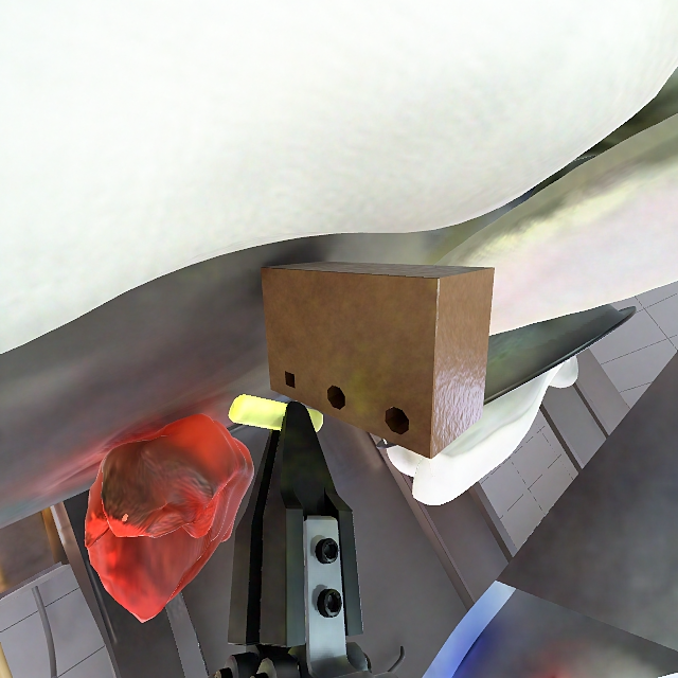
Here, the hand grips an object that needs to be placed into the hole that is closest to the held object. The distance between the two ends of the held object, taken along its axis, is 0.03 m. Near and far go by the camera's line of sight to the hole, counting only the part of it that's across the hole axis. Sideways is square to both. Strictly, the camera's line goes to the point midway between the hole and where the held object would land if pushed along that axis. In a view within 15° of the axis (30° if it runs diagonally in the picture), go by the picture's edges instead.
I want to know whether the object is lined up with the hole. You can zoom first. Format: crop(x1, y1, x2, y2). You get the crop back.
crop(210, 360, 400, 550)
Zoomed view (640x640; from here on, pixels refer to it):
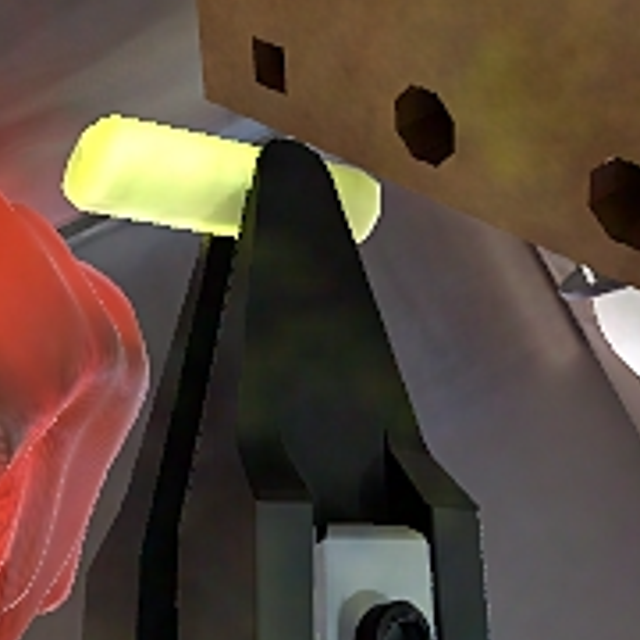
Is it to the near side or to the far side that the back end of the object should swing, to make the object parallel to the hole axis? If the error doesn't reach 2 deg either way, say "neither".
neither
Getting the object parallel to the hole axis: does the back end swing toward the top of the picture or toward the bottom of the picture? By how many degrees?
down, 31.5 deg
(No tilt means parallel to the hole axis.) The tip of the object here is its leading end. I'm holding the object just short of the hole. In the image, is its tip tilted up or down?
Down
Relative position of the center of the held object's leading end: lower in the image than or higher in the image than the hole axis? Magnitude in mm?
lower, 5 mm
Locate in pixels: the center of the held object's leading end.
[364, 211]
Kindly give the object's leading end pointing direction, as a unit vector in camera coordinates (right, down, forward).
[0.82, 0.28, 0.50]
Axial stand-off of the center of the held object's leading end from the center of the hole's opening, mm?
11 mm
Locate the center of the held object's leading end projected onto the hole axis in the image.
[345, 161]
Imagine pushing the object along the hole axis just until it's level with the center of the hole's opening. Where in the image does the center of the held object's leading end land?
[441, 172]
